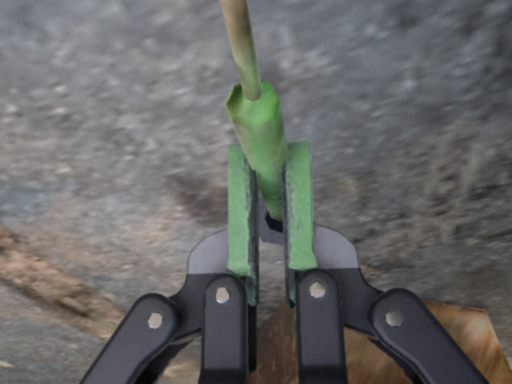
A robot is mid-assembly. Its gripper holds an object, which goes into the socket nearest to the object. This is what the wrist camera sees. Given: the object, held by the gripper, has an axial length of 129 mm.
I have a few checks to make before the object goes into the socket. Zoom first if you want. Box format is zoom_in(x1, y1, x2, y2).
zoom_in(240, 150, 340, 250)
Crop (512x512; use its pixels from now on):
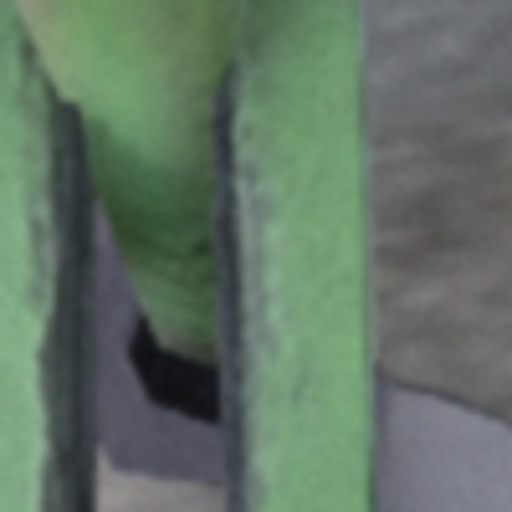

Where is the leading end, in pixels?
(214,296)

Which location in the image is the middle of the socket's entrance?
(210,336)

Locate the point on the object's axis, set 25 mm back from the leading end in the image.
(190,206)

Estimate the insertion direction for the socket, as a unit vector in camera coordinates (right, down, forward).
[0.03, 0.12, 0.99]

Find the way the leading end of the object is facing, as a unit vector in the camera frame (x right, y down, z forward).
[0.13, 0.30, 0.94]

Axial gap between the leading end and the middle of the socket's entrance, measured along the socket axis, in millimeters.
Can't tell exactly from nearly end-on: about 0 to 17 mm. A side view would help.

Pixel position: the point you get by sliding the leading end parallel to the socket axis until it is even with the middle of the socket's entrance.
(213,299)

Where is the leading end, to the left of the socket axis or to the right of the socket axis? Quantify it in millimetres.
0.3 mm right

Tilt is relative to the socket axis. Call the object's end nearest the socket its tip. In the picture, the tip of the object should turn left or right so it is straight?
left

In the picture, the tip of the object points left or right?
right

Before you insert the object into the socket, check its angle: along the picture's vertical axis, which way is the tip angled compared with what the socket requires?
Down

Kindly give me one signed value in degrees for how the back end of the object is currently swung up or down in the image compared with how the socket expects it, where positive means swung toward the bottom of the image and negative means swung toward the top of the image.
-10.6°

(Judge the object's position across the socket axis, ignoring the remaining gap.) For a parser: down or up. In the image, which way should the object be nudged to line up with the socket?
down

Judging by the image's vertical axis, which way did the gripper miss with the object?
Up

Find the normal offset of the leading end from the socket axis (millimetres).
3.2
